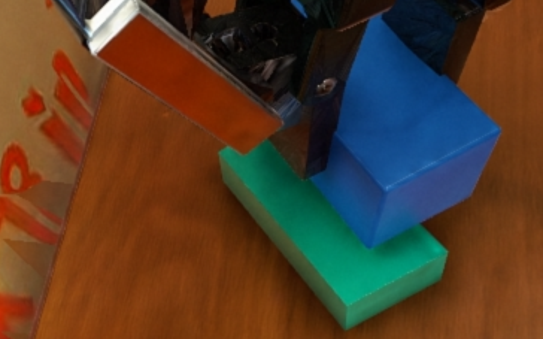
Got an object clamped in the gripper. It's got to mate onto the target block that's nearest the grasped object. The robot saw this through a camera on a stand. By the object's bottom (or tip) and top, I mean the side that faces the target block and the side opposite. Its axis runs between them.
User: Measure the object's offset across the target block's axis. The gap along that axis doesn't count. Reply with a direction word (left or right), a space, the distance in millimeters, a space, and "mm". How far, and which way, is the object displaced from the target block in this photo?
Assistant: right 5 mm
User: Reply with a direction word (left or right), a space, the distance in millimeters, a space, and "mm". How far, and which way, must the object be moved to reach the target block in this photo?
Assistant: left 5 mm
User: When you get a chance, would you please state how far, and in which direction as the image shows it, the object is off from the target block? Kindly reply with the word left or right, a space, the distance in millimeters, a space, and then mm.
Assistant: right 5 mm
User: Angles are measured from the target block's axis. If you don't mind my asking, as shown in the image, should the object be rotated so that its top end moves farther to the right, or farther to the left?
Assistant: Its top end should move 4° farther to the left.
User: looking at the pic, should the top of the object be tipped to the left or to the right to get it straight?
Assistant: left
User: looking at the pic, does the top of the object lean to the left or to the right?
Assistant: right
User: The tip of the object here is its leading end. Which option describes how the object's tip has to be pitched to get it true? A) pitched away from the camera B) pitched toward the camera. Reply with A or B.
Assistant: B
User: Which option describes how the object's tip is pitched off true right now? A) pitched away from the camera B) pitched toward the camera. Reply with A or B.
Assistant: A
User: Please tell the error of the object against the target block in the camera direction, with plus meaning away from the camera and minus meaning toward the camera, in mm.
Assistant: +14 mm
